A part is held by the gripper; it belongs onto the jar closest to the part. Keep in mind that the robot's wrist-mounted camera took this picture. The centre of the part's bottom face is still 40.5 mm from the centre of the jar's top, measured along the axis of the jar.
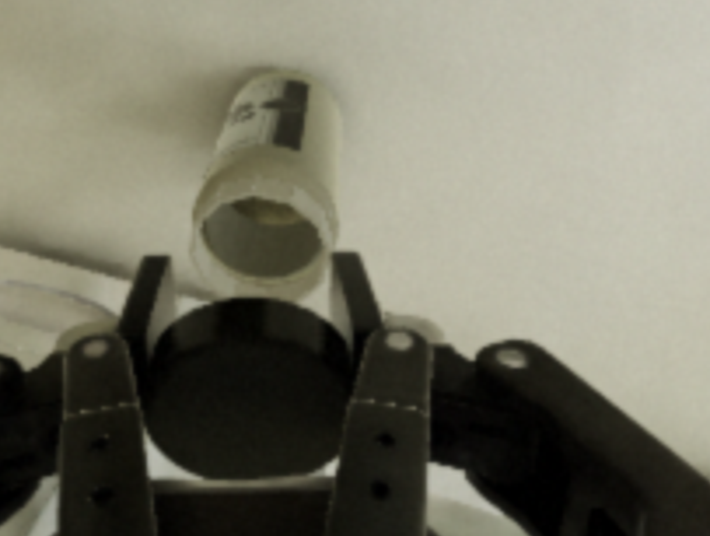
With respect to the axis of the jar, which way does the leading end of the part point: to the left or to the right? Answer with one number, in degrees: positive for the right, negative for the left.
-7

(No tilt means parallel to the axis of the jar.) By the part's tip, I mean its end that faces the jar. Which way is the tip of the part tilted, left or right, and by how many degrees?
Left, 7 degrees

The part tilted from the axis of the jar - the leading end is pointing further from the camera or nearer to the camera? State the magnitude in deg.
1° nearer

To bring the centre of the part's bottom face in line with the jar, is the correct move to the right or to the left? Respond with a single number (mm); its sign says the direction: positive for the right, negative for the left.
-3.5

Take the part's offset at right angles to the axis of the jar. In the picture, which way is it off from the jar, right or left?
right

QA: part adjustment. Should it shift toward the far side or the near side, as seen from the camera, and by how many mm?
Near side, 2.1 mm

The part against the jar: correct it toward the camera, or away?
toward the camera

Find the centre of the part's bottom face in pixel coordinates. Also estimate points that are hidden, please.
(251, 374)

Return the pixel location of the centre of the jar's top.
(258, 254)

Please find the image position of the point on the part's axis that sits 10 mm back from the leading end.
(251, 412)

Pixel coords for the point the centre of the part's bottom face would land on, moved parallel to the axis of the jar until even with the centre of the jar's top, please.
(270, 263)

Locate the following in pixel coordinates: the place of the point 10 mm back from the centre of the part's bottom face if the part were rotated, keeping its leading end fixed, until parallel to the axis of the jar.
(245, 411)
